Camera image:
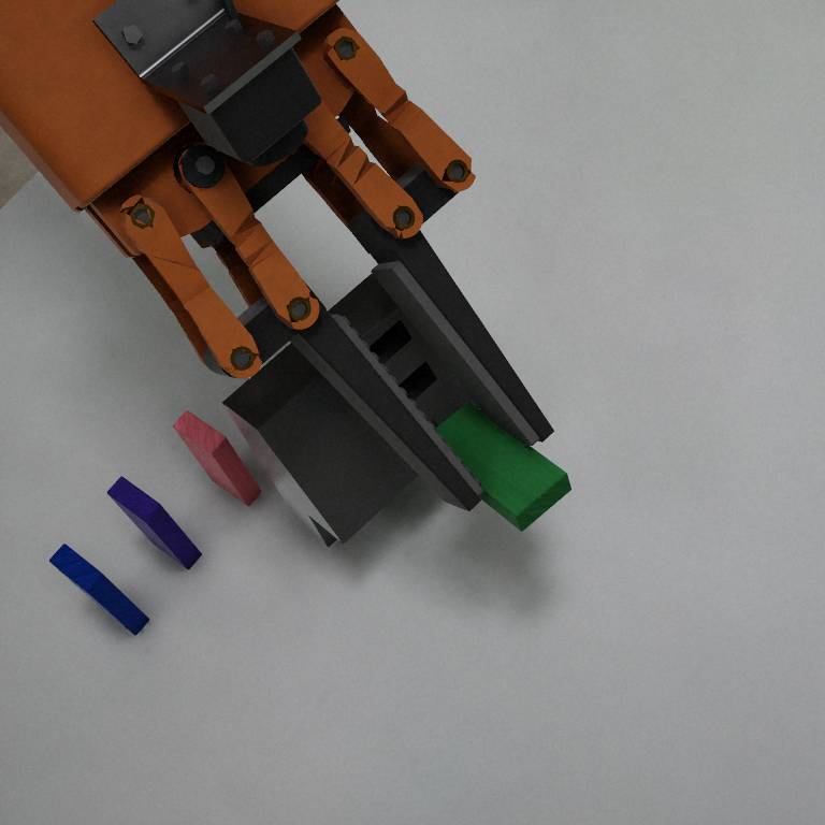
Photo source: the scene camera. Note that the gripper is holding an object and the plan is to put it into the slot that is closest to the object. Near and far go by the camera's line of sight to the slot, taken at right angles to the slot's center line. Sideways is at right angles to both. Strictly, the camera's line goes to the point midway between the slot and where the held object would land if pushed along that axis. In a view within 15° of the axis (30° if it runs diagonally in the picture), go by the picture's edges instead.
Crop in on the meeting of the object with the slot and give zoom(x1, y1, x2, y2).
zoom(250, 270, 570, 590)
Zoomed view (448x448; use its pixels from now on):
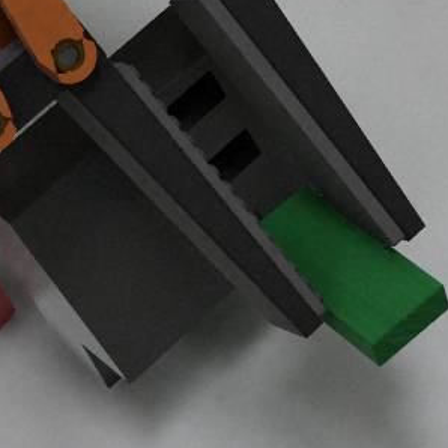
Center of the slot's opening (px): (221, 169)
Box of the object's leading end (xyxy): [237, 182, 314, 261]
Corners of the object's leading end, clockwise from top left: (237, 238), (306, 182), (314, 206), (246, 261)
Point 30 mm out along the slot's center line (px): (298, 215)
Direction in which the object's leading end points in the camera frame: [-0.60, -0.47, 0.65]
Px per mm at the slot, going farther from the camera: 3.6
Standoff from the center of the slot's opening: 26.6 mm
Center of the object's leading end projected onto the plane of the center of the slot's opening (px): (209, 180)
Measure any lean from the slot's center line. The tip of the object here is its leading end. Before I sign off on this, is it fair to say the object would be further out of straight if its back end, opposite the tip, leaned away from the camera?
Yes
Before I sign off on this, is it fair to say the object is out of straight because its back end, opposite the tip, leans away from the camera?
Yes
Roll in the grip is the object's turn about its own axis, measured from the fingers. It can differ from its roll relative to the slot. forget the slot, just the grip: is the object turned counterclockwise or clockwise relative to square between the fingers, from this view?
clockwise
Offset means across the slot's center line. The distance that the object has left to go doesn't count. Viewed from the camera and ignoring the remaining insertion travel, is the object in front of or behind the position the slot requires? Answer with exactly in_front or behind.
in_front
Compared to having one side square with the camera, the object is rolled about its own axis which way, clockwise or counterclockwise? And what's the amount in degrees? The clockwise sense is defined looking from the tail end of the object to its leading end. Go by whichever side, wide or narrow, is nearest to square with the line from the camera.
21° clockwise
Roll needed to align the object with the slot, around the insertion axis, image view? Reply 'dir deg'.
ccw 5
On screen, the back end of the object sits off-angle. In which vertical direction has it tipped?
Down
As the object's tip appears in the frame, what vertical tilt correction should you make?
Tip tilted down
